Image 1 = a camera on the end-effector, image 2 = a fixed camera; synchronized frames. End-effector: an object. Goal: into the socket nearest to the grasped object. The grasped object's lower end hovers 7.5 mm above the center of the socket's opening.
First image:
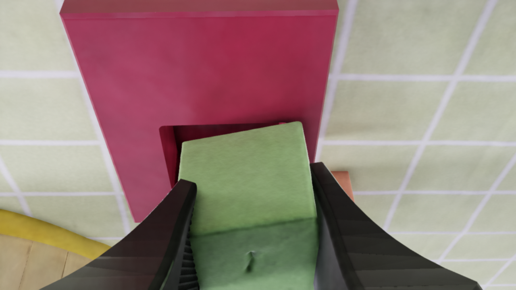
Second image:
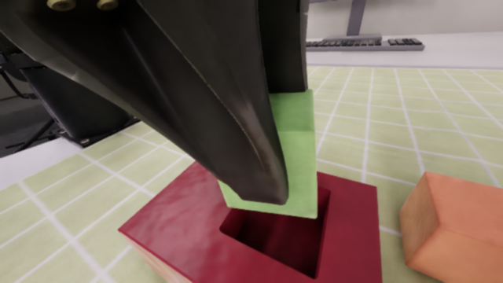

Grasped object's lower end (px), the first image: (252, 170)
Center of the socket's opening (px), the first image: (225, 163)
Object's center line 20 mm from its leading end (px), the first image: (253, 224)
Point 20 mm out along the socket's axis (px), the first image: (225, 215)
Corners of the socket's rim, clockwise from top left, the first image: (157, 125), (287, 122), (281, 194), (173, 197)
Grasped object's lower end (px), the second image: (275, 178)
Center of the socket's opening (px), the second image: (279, 208)
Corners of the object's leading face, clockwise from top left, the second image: (248, 153), (315, 155), (317, 219), (224, 206)
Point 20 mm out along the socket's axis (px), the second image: (280, 174)
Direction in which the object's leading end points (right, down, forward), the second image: [0.16, 0.84, 0.52]
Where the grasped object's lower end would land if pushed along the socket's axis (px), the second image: (275, 190)
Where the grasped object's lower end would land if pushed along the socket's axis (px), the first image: (252, 152)
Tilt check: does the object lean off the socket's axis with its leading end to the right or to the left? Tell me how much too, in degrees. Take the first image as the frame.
0.8° right
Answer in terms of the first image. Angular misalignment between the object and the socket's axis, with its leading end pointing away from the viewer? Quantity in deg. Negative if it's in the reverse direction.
5.1
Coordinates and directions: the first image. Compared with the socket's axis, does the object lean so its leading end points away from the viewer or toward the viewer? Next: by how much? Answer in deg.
5.1° away
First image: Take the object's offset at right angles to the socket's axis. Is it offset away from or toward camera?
Toward
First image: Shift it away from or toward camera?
Away
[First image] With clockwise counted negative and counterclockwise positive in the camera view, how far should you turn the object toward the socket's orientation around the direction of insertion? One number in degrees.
-12.2°
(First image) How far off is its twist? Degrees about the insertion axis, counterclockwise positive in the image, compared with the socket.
+12.2
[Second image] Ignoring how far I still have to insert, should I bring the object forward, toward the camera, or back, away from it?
I should bring it forward.
